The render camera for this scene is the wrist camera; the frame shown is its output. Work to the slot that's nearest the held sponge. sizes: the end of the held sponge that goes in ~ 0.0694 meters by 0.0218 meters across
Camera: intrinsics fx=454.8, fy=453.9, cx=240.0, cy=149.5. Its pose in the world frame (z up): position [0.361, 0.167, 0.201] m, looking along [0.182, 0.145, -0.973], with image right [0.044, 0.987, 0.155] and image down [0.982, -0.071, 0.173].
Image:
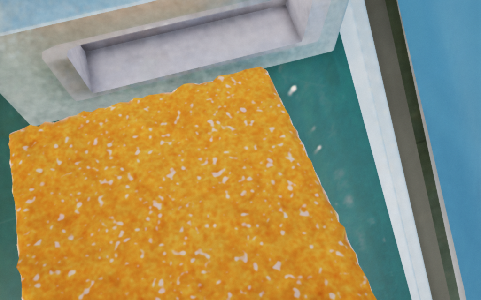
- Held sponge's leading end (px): [148, 116]
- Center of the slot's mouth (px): [196, 44]
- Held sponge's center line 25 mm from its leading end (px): [170, 193]
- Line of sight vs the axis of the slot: 53 degrees
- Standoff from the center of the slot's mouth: 19.2 mm
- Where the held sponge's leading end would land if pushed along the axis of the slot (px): [135, 60]
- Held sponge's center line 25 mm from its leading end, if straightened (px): [168, 198]

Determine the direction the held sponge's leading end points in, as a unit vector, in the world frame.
[-0.73, -0.19, -0.66]

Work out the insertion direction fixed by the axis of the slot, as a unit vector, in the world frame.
[-0.81, -0.16, -0.57]

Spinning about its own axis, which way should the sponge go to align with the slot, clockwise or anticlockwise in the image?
It should go anticlockwise.

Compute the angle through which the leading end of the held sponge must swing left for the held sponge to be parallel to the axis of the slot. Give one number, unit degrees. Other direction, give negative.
-2

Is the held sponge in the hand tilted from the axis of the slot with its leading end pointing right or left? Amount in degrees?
2 degrees left

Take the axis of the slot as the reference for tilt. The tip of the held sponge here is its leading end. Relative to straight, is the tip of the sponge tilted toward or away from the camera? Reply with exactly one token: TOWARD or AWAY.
AWAY

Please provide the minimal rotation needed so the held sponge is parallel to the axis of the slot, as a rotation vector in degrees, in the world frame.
[0, 7, -2]
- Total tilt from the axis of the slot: 7 degrees
